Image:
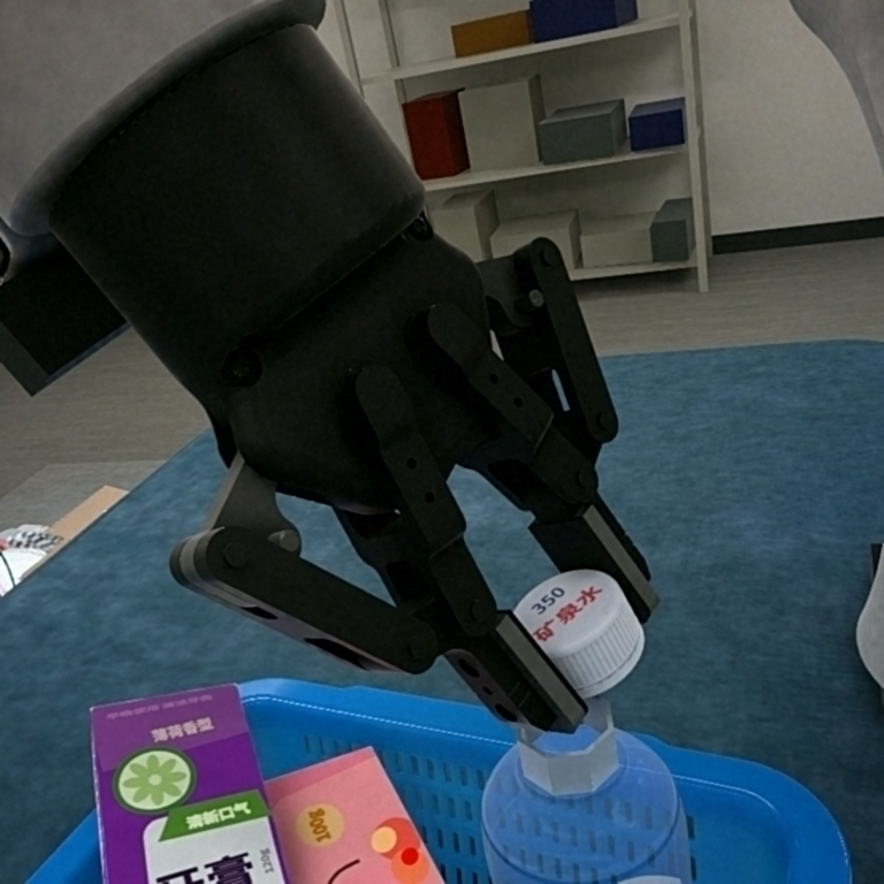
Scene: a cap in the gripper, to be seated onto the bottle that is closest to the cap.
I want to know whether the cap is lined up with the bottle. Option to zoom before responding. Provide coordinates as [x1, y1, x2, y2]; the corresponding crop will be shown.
[450, 560, 690, 800]
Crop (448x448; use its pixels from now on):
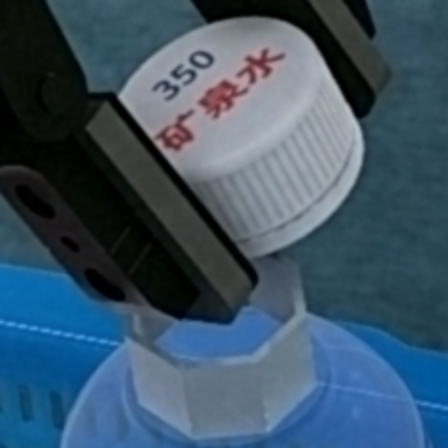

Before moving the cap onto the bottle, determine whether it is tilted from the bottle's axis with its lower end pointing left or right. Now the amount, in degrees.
16° right

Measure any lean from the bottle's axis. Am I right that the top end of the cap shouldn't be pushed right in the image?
No

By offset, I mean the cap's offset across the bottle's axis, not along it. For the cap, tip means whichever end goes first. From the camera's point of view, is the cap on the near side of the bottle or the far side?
The far side.

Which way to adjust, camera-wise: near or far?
Near.

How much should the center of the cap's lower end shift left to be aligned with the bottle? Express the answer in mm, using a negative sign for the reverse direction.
+9

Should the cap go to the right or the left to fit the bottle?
It should go to the left.
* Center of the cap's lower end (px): (256, 174)
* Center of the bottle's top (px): (212, 298)
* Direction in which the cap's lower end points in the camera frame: [0.46, 0.80, 0.40]
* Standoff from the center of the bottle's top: 11 mm
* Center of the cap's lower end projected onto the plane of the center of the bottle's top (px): (265, 234)
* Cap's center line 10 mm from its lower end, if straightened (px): (247, 119)
